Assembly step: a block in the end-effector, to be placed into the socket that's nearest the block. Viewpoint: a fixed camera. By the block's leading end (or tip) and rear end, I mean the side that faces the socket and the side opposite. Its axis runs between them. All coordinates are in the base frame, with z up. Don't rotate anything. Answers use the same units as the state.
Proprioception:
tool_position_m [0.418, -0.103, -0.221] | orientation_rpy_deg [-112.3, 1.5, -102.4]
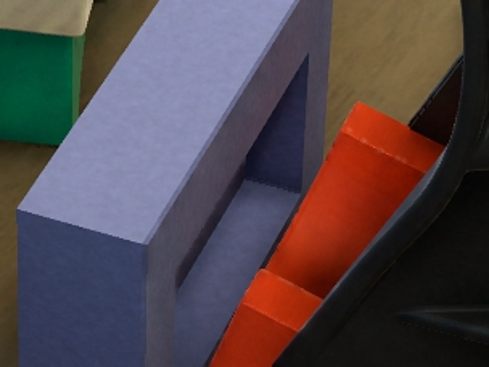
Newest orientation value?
[-112.3, 1.5, -102.4]
